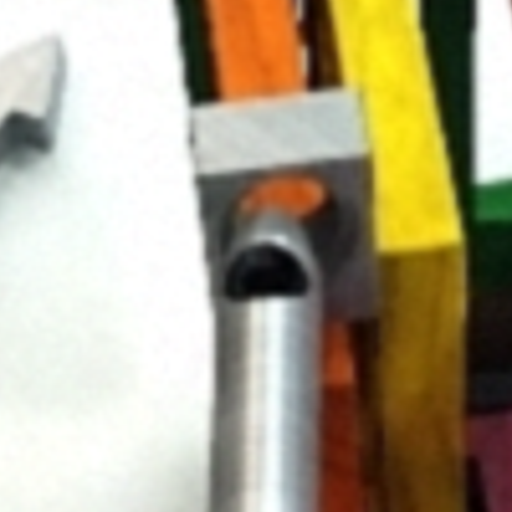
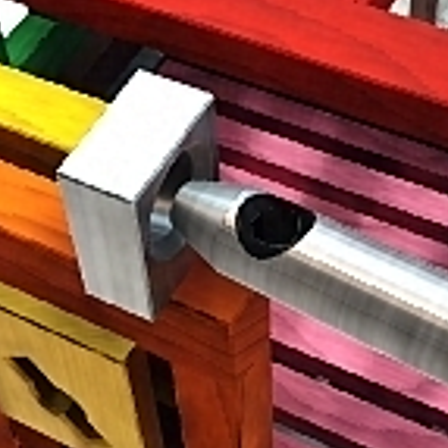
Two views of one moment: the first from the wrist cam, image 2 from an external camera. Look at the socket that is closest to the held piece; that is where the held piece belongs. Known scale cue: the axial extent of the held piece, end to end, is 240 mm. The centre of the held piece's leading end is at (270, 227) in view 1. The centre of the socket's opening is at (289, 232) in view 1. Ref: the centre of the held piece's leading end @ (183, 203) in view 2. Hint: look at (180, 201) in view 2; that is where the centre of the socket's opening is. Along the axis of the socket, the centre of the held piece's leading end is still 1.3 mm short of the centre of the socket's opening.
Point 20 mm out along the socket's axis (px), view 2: (385, 280)
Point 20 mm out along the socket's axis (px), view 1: (315, 412)
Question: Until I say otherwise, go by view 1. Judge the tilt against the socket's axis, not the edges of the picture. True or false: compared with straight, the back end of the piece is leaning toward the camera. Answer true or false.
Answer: true
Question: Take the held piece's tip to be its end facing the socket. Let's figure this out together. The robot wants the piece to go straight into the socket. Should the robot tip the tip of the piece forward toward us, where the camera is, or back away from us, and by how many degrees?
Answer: Forward toward us, 3 degrees.
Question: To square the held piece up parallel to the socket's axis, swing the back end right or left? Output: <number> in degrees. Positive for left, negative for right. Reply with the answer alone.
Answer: -6
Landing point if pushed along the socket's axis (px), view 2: (170, 198)
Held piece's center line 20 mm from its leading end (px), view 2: (381, 297)
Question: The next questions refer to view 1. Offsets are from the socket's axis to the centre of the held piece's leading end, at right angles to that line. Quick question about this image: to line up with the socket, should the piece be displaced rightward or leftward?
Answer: It should be displaced rightward.
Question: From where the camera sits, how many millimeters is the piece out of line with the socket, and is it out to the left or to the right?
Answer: 1.4 mm, to the left
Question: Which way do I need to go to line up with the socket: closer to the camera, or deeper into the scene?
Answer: Deeper into the scene.
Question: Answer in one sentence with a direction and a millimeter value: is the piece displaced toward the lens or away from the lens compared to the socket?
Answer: It is displaced 2.0 mm toward the lens.
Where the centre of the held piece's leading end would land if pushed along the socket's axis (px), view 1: (269, 215)
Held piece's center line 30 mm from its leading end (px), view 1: (263, 500)
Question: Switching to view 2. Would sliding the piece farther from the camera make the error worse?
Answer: No
